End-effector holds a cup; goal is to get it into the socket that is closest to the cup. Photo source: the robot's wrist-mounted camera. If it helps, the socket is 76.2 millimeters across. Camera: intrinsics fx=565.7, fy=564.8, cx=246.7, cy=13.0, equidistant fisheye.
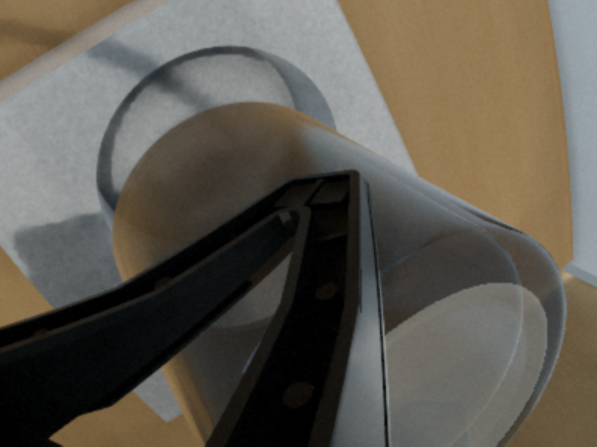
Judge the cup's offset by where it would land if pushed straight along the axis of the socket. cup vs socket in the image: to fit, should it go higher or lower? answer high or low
high
